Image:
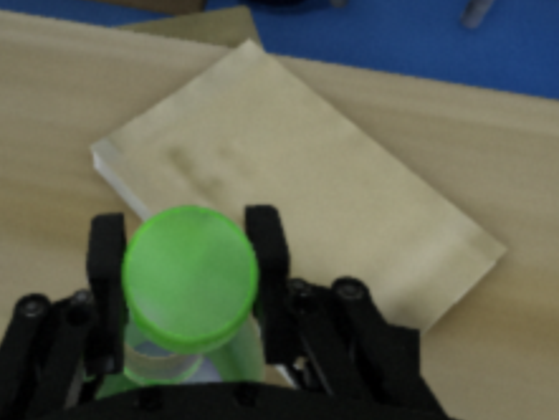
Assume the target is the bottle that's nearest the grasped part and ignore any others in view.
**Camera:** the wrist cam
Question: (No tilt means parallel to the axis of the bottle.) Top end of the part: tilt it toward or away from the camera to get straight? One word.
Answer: away
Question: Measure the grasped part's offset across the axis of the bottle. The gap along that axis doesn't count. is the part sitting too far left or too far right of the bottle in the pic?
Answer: too far right
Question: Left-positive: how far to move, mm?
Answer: 7.8 mm
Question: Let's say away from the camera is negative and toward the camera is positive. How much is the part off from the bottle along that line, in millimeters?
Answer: -1.9 mm
